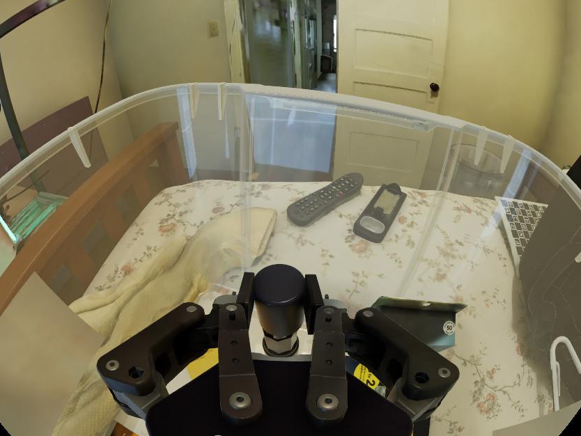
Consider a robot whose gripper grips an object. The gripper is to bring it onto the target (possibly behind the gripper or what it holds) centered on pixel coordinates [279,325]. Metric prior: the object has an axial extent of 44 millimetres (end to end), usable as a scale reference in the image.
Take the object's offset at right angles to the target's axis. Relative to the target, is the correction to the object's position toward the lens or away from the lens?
Toward the lens
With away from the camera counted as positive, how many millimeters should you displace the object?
-1.7 mm
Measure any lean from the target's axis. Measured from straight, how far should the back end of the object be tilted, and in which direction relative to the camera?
3.8°, toward the camera
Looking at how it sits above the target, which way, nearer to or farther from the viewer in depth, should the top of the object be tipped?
Toward the viewer
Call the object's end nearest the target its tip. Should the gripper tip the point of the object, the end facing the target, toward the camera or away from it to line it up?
Away from it
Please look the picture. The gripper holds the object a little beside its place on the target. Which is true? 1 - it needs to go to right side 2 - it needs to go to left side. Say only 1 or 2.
2
